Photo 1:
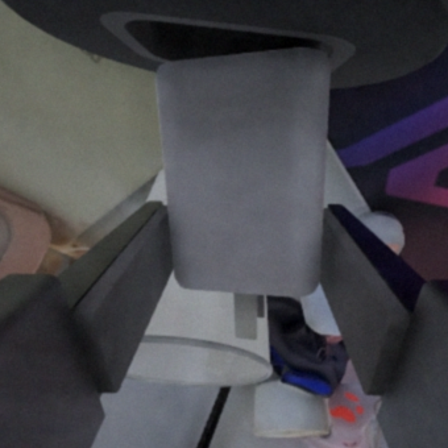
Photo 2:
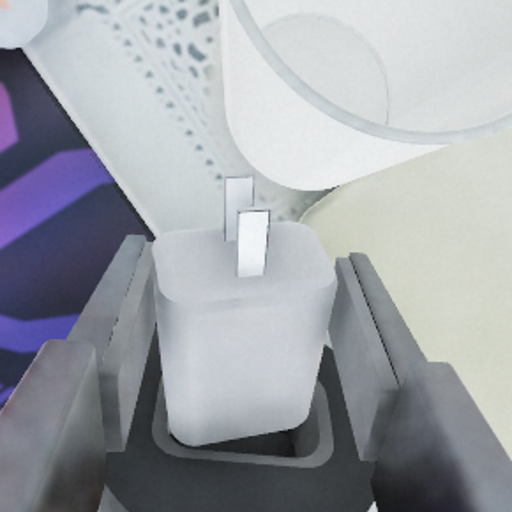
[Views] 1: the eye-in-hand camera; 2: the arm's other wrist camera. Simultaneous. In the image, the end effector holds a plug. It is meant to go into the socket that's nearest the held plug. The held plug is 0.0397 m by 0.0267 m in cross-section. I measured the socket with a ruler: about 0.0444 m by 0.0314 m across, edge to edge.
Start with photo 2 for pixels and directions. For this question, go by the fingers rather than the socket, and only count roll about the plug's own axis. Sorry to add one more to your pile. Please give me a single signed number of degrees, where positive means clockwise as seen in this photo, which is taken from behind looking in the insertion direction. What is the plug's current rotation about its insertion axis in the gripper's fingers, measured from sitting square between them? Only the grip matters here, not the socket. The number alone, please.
-13
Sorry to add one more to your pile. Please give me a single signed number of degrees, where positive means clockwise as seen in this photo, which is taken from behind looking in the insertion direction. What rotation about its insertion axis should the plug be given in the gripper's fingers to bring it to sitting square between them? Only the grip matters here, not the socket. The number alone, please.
13
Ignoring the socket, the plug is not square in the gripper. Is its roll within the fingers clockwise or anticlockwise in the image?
Anticlockwise
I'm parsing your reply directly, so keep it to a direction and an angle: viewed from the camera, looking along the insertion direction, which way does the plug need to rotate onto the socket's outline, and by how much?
clockwise 13°
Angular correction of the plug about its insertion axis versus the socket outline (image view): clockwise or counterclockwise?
clockwise
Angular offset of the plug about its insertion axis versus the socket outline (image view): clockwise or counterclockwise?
counterclockwise
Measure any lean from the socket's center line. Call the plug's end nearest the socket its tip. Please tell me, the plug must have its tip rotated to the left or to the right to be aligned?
To the left.
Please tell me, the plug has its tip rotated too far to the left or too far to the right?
Too far to the right.
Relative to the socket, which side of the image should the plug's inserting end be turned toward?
Left
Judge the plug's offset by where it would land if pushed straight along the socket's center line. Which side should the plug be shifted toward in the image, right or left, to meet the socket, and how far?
Right, 3.2 mm
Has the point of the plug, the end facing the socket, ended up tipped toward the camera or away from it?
Away from it
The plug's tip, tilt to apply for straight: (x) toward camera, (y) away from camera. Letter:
x
